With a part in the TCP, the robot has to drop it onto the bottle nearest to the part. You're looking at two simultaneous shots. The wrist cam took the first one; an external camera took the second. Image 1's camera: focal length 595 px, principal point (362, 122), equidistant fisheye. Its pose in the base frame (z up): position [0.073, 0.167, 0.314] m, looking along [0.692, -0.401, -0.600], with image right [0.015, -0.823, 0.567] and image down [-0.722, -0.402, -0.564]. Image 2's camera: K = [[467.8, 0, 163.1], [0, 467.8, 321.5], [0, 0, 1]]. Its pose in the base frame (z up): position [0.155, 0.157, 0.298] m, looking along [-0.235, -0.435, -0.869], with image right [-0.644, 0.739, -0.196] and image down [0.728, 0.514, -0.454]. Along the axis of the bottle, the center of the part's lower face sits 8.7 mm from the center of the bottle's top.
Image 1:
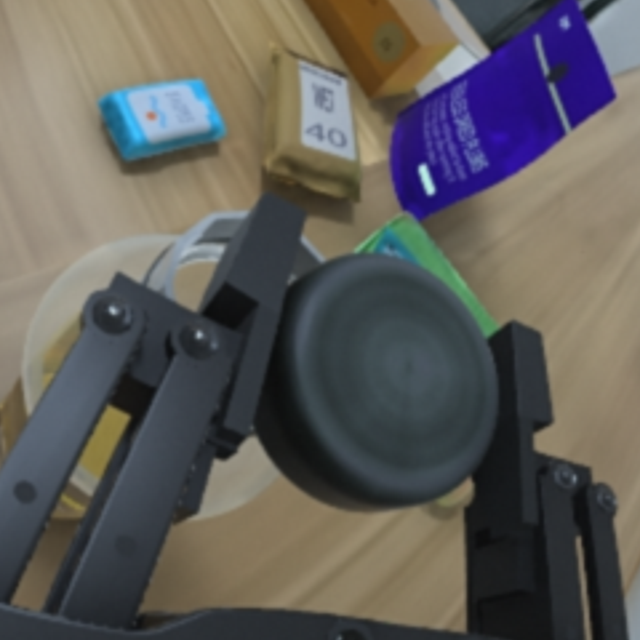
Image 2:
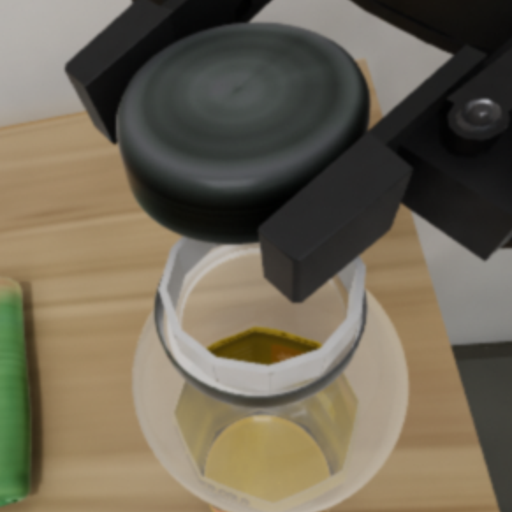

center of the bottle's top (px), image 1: (261, 298)
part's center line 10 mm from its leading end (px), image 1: (397, 373)
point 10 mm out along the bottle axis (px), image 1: (289, 277)
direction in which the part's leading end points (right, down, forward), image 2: [0.16, 0.46, 0.87]
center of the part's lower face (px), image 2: (238, 153)
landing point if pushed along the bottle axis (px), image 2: (241, 186)
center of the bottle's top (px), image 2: (258, 278)
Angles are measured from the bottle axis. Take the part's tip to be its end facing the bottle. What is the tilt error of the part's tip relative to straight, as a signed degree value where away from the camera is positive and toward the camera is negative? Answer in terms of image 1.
+2°
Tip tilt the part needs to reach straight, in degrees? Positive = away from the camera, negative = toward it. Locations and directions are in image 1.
-2°
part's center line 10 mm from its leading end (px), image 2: (237, 105)
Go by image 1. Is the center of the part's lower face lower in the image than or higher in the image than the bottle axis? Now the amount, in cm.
lower, 2.16 cm
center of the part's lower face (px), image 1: (360, 388)
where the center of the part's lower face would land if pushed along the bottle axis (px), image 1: (332, 400)
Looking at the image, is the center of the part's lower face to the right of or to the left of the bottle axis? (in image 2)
left
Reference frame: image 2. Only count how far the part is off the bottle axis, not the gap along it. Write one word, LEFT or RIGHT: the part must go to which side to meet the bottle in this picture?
RIGHT
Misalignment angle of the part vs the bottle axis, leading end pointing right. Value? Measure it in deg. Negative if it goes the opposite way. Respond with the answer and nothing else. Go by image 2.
-2
